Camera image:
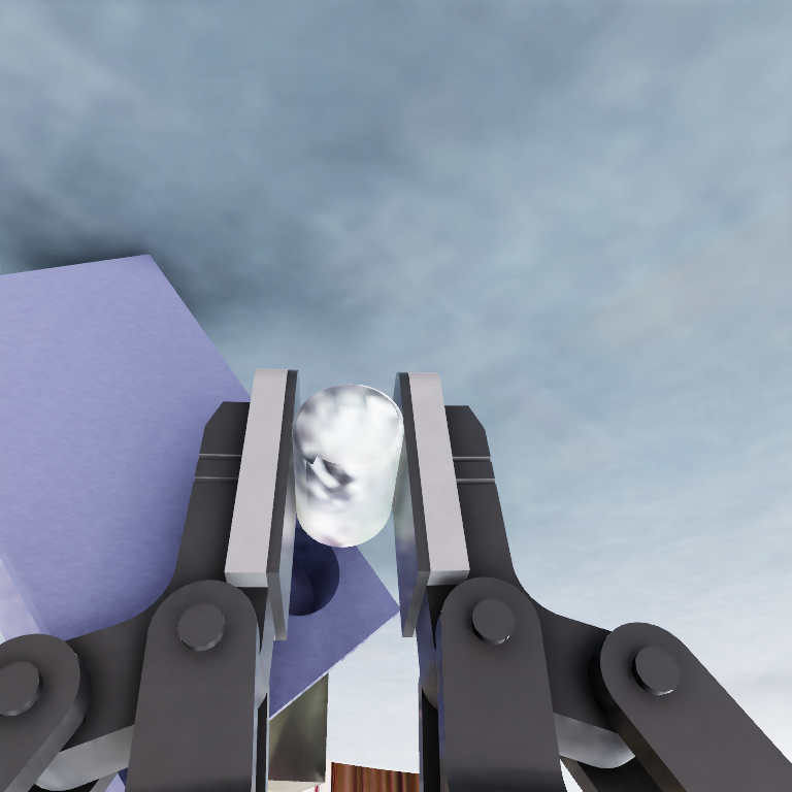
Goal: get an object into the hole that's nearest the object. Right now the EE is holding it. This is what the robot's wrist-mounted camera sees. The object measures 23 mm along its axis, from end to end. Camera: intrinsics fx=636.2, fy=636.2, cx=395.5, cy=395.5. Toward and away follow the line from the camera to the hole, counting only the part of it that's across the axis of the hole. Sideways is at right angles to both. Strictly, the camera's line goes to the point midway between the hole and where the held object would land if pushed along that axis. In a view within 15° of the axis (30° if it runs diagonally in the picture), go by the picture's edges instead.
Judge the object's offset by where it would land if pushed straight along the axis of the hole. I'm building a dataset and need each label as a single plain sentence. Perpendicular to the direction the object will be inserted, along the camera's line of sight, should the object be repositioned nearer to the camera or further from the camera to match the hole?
It should be repositioned nearer to the camera.
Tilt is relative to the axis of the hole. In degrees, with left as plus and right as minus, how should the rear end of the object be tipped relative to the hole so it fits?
-19°
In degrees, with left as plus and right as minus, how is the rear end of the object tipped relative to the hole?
+19°
